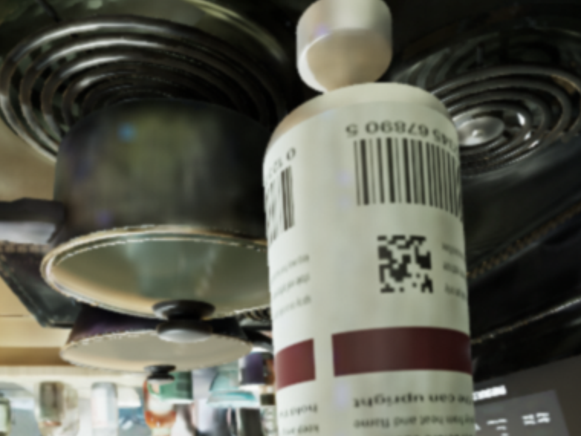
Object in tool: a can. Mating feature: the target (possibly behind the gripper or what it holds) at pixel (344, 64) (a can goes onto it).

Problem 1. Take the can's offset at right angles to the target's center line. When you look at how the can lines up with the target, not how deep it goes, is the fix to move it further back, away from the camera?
No

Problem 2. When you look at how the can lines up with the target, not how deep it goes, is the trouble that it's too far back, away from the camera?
Yes

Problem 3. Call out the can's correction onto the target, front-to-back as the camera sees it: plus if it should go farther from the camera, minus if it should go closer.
-1.8 mm

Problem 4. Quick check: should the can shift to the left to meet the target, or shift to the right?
It should shift to the left.

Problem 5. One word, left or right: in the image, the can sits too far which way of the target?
right

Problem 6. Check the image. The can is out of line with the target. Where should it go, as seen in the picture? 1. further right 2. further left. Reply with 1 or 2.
2
